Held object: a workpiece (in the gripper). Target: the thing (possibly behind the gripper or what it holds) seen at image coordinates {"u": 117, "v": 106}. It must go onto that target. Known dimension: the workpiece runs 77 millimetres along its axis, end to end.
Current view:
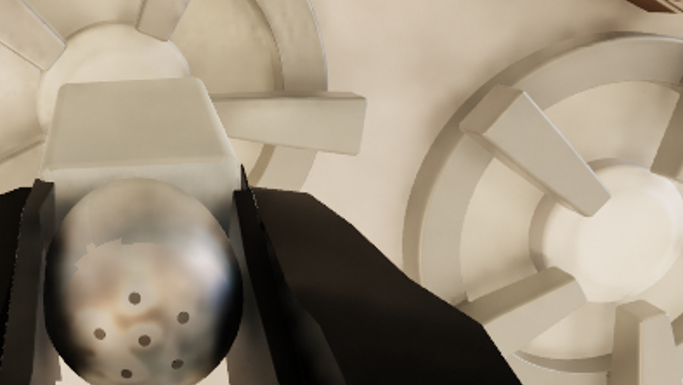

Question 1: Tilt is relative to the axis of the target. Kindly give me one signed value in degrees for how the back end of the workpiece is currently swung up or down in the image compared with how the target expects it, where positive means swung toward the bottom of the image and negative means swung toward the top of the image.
+2°
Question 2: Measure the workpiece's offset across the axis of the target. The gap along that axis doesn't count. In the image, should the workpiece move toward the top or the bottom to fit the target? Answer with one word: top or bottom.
top
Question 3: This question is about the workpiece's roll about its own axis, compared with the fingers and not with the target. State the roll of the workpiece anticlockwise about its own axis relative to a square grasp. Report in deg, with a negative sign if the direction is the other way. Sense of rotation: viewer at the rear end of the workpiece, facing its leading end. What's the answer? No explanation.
2
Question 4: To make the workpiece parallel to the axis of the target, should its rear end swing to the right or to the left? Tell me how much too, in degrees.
4° right
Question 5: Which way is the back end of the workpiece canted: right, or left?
It's canted left.
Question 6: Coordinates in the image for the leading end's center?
(133,149)
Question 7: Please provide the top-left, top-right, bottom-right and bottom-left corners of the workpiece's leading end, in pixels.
(57,83), (203,76), (205,213), (66,219)
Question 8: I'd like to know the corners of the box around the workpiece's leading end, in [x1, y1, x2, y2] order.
[57, 76, 205, 219]
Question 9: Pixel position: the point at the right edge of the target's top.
(177,105)
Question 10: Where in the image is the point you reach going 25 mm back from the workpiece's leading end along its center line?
(136,186)
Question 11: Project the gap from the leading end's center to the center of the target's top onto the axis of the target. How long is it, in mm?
Can't tell exactly when looking along the axis: about 36 to 55 mm. A look from the side would help.
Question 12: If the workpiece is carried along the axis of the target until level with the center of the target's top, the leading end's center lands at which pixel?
(121,116)
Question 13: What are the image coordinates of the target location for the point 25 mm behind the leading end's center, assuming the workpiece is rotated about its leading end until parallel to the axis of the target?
(144,183)
